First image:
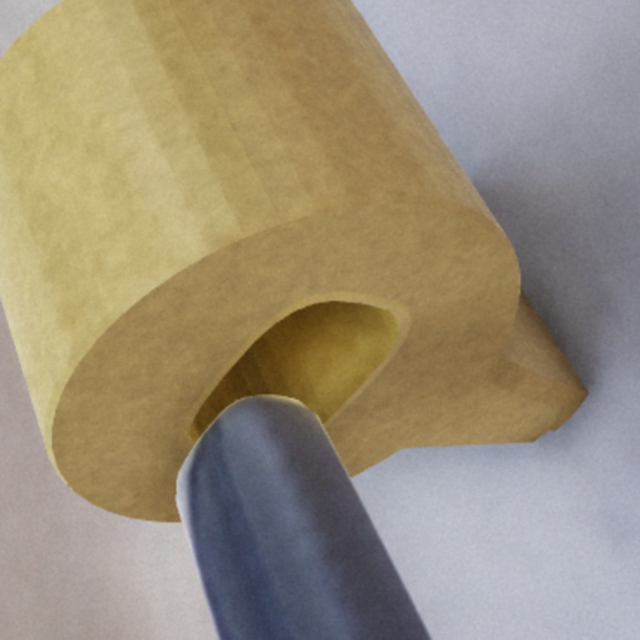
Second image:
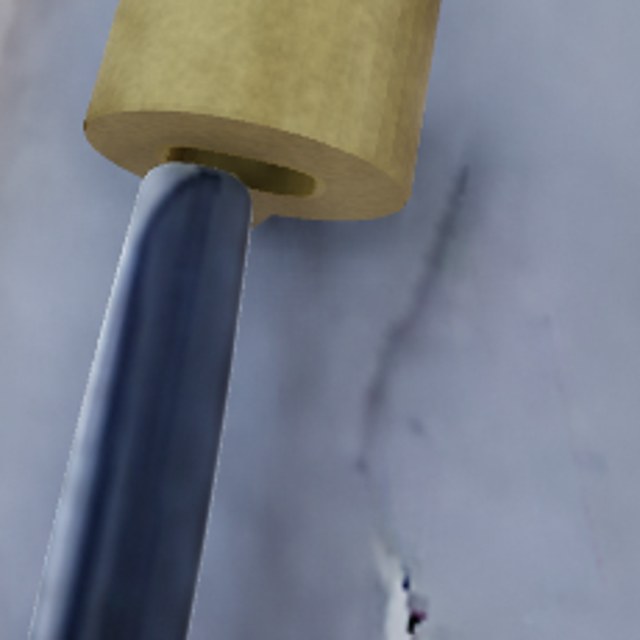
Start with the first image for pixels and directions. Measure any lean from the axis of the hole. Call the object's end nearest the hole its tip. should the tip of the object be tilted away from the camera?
no

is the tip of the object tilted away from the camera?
yes

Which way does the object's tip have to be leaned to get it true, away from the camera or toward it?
Toward

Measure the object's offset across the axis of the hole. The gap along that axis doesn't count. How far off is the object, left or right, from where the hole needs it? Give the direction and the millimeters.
5.4 mm left

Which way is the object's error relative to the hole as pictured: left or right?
Left

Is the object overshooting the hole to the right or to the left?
left
